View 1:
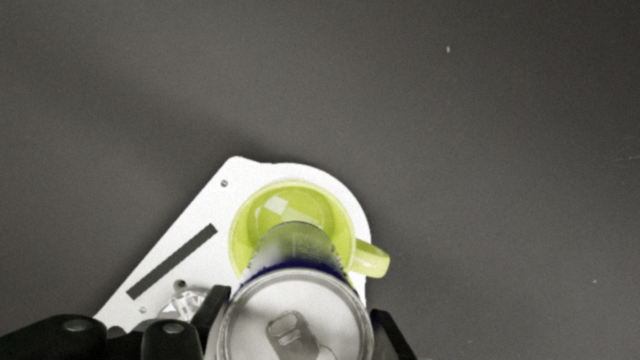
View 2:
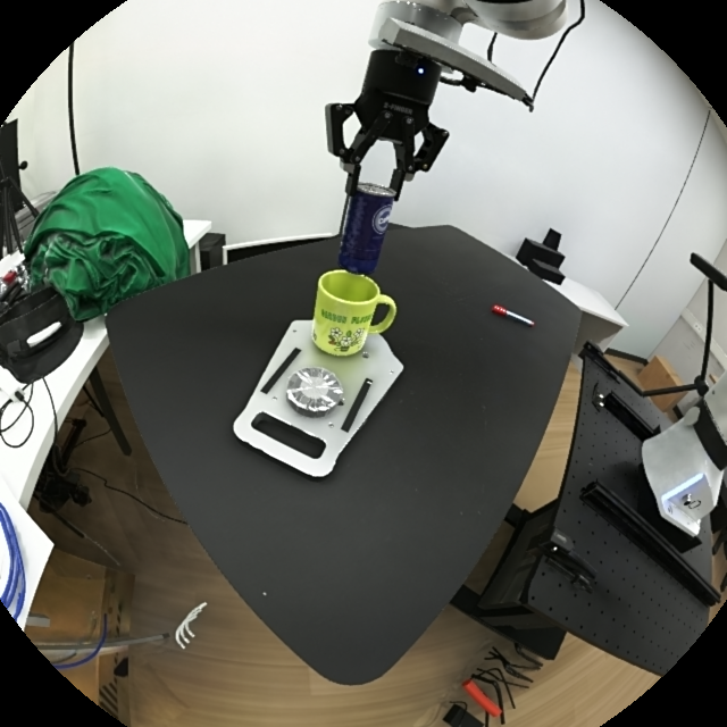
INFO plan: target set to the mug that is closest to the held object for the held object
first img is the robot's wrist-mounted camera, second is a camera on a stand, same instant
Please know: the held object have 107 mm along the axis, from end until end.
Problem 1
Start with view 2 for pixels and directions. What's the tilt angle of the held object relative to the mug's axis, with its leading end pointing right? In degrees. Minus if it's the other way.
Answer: +1.1

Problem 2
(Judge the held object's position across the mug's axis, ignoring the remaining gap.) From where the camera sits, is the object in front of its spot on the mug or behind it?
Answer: in front

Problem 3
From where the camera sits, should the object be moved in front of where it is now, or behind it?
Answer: behind
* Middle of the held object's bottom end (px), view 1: (295, 263)
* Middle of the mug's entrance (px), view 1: (292, 244)
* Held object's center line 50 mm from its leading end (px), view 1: (295, 291)
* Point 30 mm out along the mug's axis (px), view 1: (293, 255)
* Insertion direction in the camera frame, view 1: [-0.09, -0.05, 1.00]
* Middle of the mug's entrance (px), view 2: (349, 285)
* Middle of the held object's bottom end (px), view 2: (356, 265)
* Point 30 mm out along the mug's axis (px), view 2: (354, 266)
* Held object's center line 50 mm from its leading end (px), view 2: (364, 230)
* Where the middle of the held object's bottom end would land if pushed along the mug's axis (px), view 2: (351, 286)
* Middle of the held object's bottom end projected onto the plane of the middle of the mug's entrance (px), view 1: (293, 250)

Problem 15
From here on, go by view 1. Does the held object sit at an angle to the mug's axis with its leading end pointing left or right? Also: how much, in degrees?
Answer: Right, 1.2°
